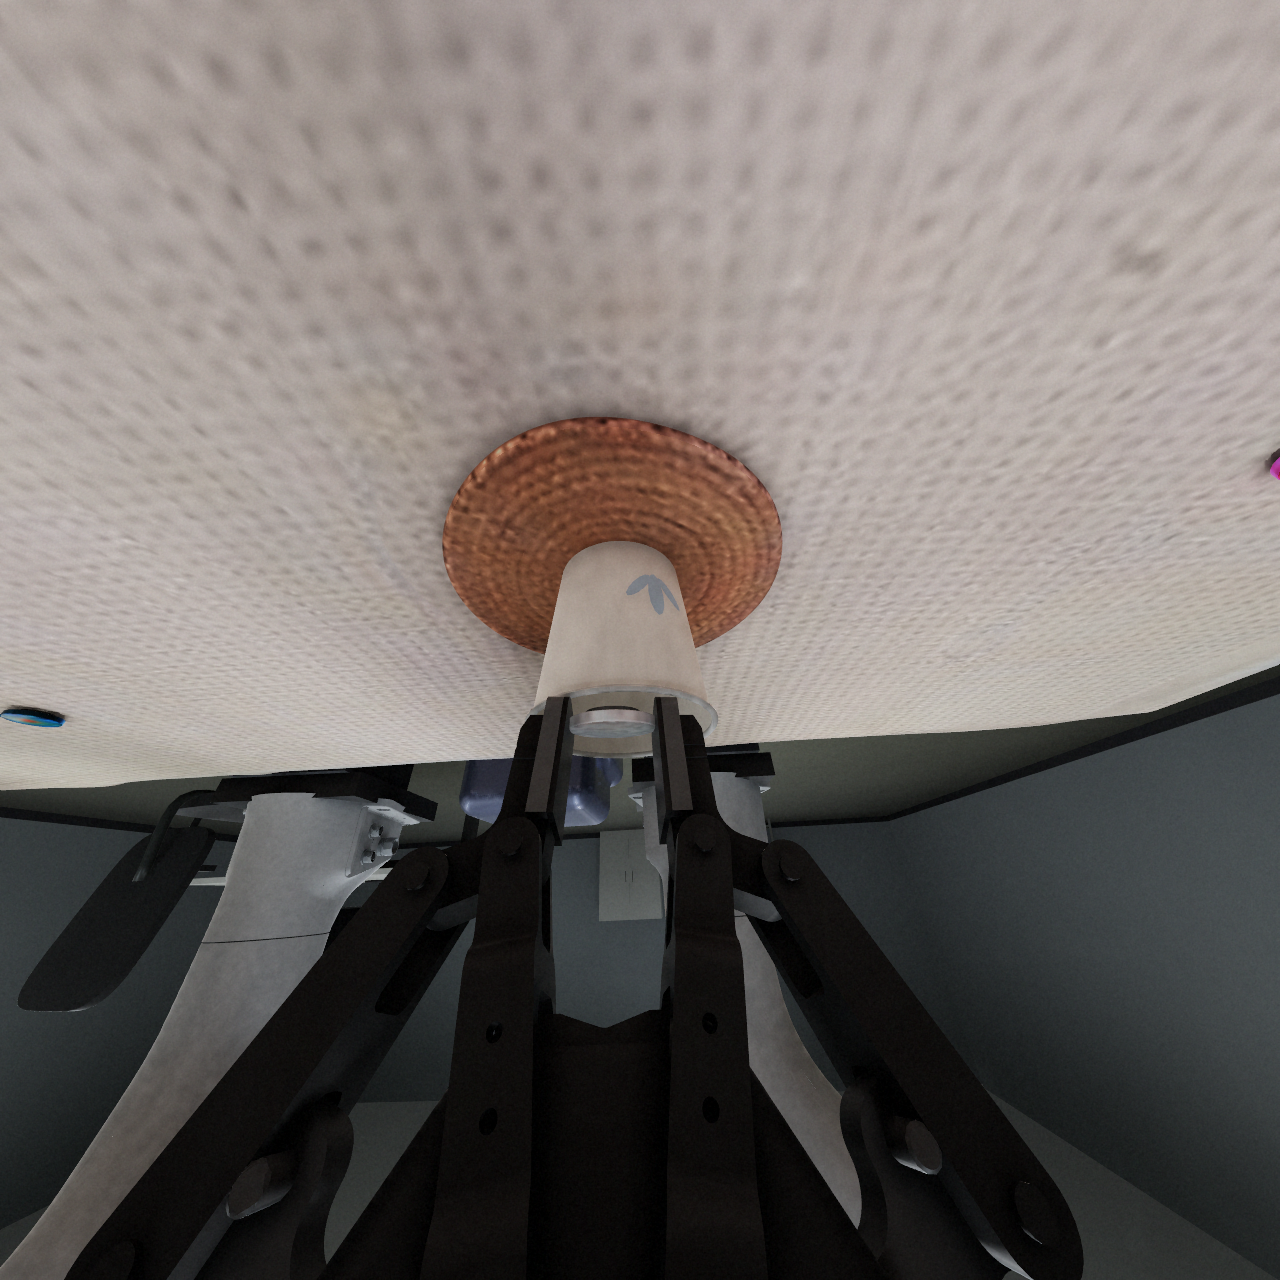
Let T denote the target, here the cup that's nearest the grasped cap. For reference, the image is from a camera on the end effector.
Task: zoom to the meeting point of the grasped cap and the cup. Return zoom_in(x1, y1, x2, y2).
zoom_in(250, 340, 740, 830)
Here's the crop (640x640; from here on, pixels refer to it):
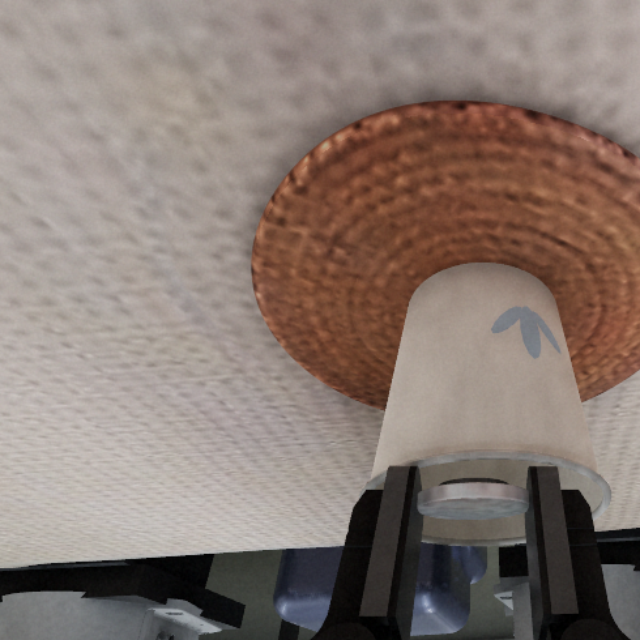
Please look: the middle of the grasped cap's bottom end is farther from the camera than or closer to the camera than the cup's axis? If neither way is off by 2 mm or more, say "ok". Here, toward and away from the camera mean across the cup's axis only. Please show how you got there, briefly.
Leading end at [473, 486], cup at [486, 510]
Gap along the axis ≈ 2.4 mm
Pushed straight in, it lands at [473, 477]
Its miss has a component of 33.8 px closer to the camera
Scale that way ≈ 1.37 px/mm
Offset = 33.8 / 1.37 = 24.7 mm
Final answer: Closer
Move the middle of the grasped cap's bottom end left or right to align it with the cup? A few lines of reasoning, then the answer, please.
Leading end at [473, 486], cup at [486, 510]
Gap along the axis ≈ 2.4 mm
Pushed straight in, it lands at [473, 477]
Its miss has a component of 12.4 px left
Scale that way ≈ 3.67 px/mm
Offset = 12.4 / 3.67 = 3.4 mm
Final answer: Right
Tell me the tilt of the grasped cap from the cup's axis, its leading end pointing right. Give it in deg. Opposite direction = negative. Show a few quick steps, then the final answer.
Leading end at [473, 486]
10 mm back along its center line: [474, 527]
If it were straight, that would be at [474, 525]
The difference has a component of 0.1 px left
At about 4.17 px/mm, that's 0.1 / 4.17 = 0.0 mm
Its tail end leans asin(0.0 / 10) = 0° that way
Final answer: 0
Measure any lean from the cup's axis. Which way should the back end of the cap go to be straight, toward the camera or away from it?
Toward the camera, by 9°.
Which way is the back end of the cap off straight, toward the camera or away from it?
Away from the camera, by 9°.
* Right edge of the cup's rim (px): [602, 508]
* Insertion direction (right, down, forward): [-0.04, -0.84, 0.54]
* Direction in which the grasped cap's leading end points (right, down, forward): [-0.03, -0.92, 0.40]
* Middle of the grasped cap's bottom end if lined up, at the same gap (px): [486, 518]
